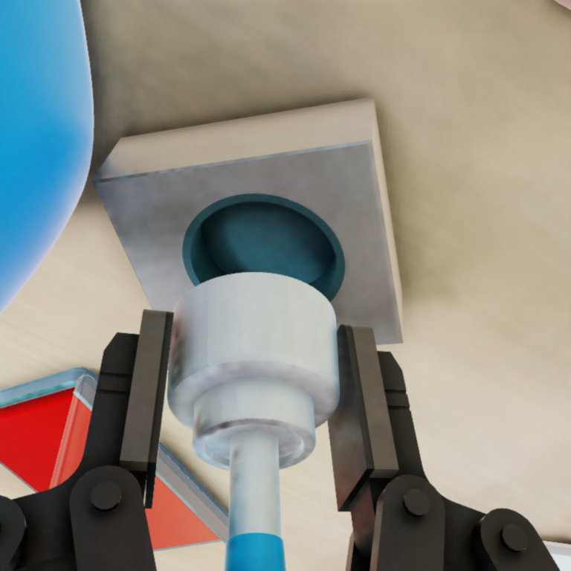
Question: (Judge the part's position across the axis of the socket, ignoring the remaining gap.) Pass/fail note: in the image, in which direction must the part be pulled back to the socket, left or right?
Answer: Left
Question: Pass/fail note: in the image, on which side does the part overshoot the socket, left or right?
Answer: Right
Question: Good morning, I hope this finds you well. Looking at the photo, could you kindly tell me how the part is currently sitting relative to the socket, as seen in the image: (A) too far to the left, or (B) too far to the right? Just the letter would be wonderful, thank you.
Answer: B
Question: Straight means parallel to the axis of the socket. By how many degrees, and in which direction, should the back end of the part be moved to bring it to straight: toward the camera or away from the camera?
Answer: 8.3°, toward the camera
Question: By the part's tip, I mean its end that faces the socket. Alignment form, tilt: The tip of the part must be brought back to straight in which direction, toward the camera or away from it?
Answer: The tip must be brought back 8.3° away from the camera.
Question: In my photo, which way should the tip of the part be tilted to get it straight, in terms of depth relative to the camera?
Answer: Away from the camera
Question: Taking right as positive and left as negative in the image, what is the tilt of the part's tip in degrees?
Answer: -11.3°
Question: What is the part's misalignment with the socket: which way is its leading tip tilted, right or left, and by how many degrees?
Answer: Left, 11.3 degrees
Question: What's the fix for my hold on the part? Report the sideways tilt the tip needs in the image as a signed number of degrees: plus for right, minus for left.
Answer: 11.3°
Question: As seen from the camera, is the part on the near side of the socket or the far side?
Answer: near
